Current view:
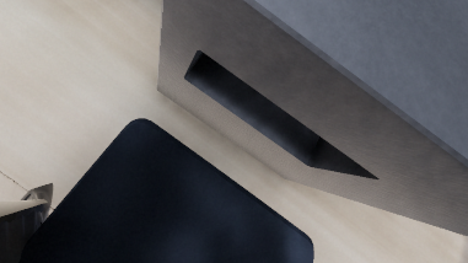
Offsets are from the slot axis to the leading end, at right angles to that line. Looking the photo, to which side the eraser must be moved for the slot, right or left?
Right
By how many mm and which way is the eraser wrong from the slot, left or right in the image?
5.7 mm left
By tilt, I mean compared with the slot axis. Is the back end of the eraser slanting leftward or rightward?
It slants leftward.
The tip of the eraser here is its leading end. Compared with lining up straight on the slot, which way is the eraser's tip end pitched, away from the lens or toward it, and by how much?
Toward the lens, 2°
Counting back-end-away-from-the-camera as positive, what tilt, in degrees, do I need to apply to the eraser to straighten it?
-2 degrees
